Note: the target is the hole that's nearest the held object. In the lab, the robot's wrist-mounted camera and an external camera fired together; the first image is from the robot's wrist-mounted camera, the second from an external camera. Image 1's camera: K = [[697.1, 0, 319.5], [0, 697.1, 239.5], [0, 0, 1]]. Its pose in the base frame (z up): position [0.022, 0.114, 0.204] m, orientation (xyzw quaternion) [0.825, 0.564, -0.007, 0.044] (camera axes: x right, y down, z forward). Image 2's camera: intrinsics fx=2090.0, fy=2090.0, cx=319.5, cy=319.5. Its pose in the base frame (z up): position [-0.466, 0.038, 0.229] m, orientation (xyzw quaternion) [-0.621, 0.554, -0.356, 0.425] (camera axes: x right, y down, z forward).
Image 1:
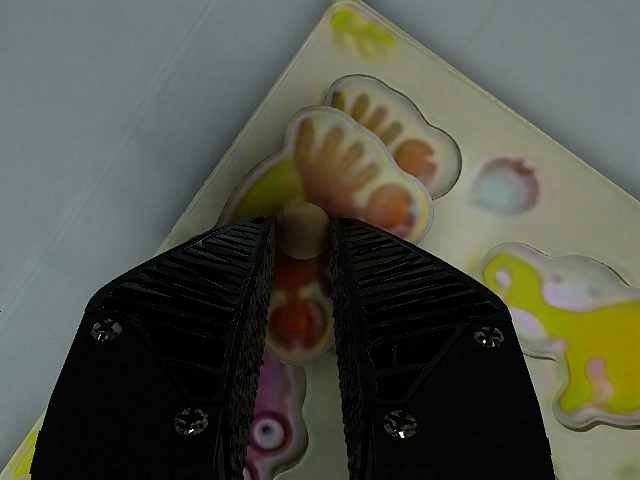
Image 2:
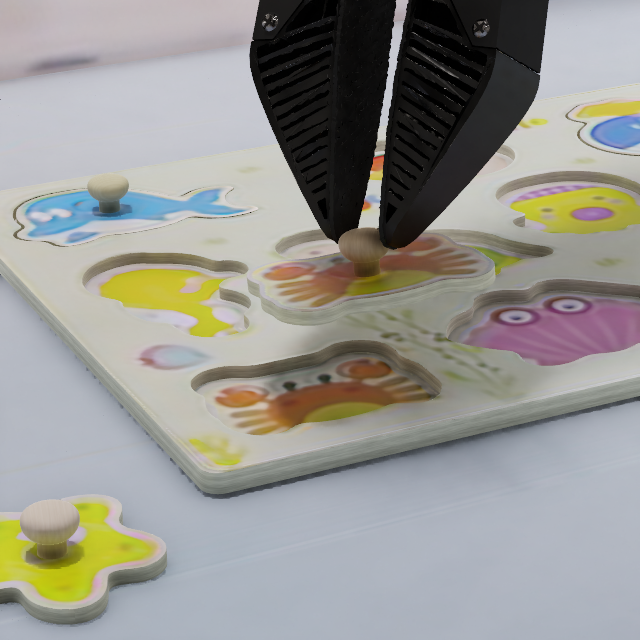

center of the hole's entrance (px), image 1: x=351, y=191
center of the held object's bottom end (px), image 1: x=307, y=236
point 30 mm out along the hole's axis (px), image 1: x=349, y=190
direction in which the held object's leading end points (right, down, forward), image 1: [-0.03, -0.08, 1.00]
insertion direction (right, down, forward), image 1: [0.06, -0.07, 1.00]
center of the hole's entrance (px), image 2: x=314, y=384
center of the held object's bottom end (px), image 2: x=368, y=283
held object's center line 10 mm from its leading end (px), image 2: x=365, y=246
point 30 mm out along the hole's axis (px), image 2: x=310, y=276
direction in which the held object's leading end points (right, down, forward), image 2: [0.10, 0.94, 0.33]
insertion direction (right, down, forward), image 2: [0.03, 0.92, 0.39]
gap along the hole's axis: 25.7 mm
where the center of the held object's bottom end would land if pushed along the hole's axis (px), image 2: x=370, y=375
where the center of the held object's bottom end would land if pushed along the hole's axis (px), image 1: x=314, y=231
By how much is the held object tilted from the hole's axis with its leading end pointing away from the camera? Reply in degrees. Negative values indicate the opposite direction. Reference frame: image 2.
-3
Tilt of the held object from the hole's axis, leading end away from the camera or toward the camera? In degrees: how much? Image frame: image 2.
toward, 3°
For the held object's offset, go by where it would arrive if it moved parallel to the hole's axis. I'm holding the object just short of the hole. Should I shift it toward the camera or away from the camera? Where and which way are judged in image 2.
I should shift it toward the camera.
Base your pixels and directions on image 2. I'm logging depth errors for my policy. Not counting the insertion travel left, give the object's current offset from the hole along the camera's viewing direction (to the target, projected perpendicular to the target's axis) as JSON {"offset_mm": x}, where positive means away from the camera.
{"offset_mm": 4.9}
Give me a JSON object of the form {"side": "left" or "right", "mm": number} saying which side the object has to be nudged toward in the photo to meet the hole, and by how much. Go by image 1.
{"side": "right", "mm": 10.4}
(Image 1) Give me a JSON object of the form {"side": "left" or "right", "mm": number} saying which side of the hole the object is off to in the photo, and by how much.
{"side": "left", "mm": 10.4}
